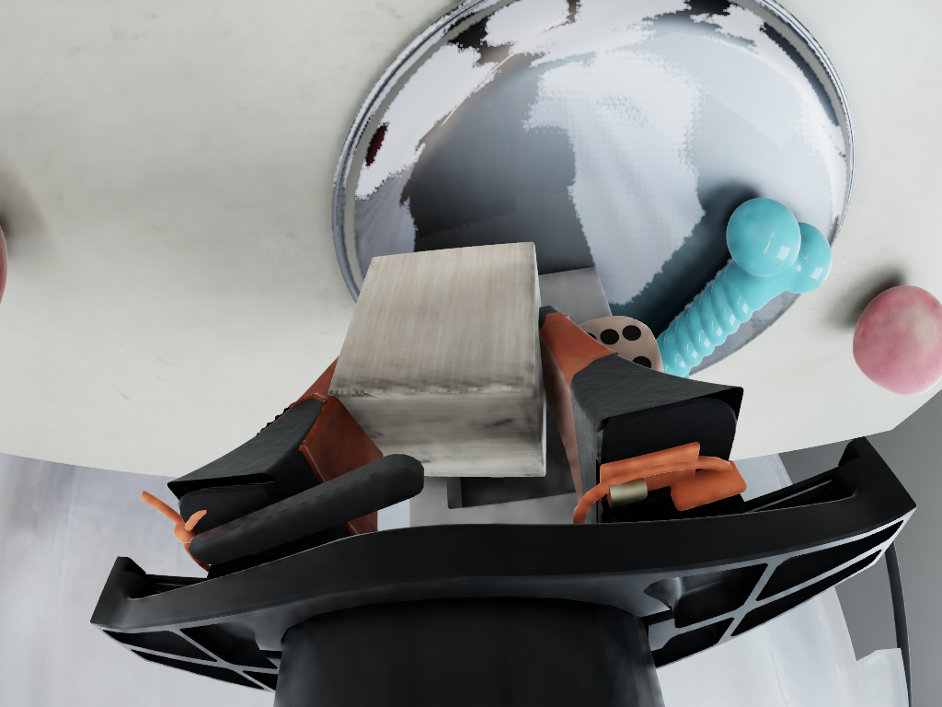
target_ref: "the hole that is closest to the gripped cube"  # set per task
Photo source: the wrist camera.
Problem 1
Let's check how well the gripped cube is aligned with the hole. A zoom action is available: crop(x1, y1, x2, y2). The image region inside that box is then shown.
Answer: crop(230, 210, 710, 690)
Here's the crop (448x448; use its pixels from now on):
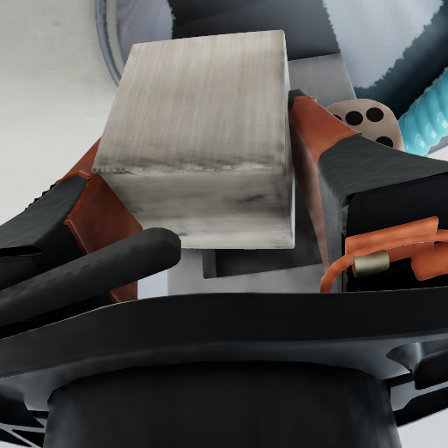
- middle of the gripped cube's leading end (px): [226, 185]
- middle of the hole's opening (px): [271, 199]
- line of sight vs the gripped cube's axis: 33°
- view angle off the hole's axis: 26°
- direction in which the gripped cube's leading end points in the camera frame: [0.18, 0.61, 0.77]
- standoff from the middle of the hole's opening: 4.3 mm
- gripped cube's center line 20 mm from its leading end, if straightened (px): [215, 156]
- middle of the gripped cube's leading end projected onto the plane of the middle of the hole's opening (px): [228, 191]
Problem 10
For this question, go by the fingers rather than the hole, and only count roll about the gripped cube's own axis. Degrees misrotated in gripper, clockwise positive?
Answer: +11°
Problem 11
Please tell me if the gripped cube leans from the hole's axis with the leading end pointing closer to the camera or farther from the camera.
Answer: closer
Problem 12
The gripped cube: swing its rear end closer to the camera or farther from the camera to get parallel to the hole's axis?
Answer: closer
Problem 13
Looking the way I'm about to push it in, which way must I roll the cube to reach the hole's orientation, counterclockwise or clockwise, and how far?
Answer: Counterclockwise, 8°.
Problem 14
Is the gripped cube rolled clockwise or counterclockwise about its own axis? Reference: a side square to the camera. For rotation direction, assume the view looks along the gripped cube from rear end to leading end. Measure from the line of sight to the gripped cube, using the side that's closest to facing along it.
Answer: clockwise
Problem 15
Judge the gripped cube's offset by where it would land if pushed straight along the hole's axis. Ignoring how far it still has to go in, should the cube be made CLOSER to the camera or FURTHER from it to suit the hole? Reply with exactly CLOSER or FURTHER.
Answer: CLOSER
